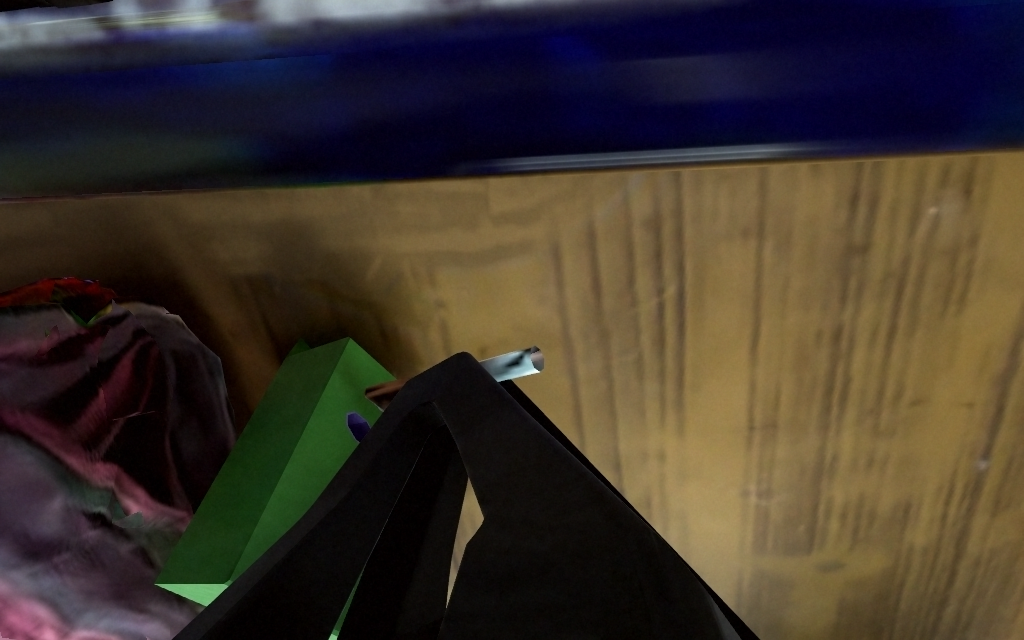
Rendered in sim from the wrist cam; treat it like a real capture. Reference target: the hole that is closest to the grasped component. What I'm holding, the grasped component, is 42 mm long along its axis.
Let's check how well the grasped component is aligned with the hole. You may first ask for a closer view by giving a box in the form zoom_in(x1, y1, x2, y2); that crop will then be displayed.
zoom_in(320, 340, 450, 470)
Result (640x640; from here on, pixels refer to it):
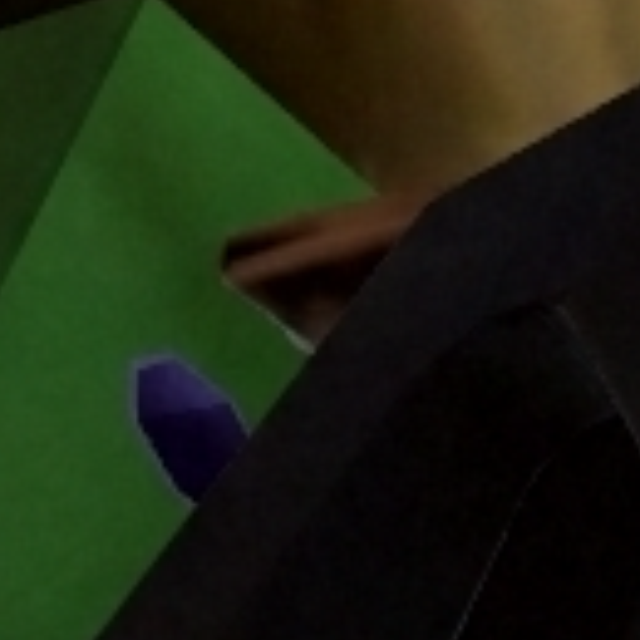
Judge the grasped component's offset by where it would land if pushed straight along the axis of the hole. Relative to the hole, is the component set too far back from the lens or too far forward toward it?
Too far back from the lens, 2.5 mm.
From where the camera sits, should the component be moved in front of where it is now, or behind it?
in front
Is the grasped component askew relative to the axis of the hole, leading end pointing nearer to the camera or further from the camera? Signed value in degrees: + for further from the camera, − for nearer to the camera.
-1
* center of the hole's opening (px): (203, 445)
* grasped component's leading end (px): (251, 307)
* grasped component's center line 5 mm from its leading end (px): (333, 285)
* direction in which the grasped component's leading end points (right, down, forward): [-0.83, 0.25, 0.50]
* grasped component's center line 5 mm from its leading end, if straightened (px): (333, 287)
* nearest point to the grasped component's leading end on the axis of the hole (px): (230, 439)
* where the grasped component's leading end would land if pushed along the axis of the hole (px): (224, 313)
